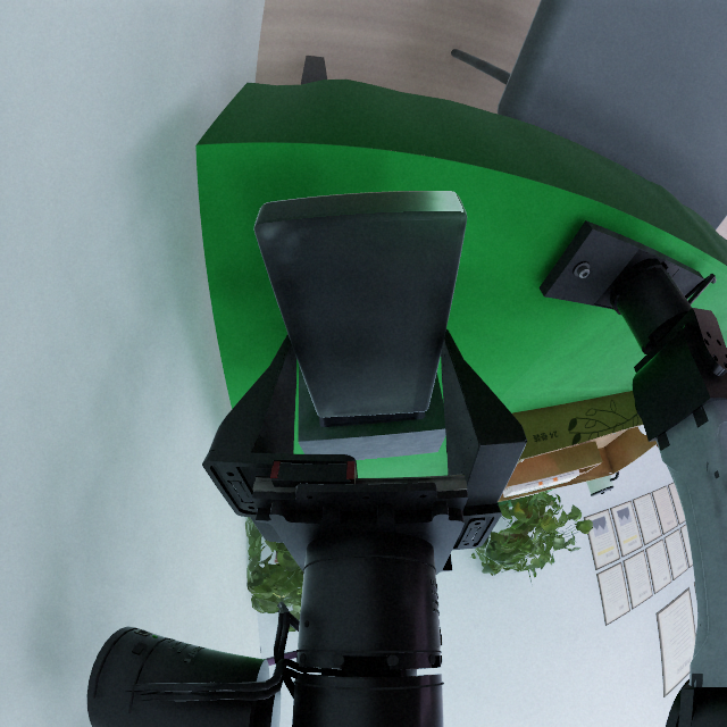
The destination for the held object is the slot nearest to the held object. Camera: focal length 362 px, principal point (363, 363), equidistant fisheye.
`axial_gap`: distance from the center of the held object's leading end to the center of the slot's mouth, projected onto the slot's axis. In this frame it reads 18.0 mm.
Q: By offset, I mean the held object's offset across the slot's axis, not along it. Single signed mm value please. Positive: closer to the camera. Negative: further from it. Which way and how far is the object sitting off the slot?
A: 3.2
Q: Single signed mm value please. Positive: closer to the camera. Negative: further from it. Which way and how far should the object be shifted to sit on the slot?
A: -3.2
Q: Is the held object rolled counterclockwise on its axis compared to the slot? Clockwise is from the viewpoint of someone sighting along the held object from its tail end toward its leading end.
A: No
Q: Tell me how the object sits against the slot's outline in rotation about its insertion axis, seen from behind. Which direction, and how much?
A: Clockwise, 2 degrees
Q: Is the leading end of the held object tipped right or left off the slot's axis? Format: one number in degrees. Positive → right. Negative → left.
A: 1
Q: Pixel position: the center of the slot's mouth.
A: (371, 411)
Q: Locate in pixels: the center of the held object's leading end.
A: (372, 404)
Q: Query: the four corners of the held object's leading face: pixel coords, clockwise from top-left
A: (319, 397), (424, 391), (427, 412), (319, 418)
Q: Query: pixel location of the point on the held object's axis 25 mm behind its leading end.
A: (371, 387)
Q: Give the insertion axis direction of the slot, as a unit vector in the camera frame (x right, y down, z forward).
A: [0.03, 0.55, 0.84]
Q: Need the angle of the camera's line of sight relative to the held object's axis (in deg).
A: 27
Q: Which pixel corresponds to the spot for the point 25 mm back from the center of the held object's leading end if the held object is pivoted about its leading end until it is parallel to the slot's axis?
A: (372, 387)
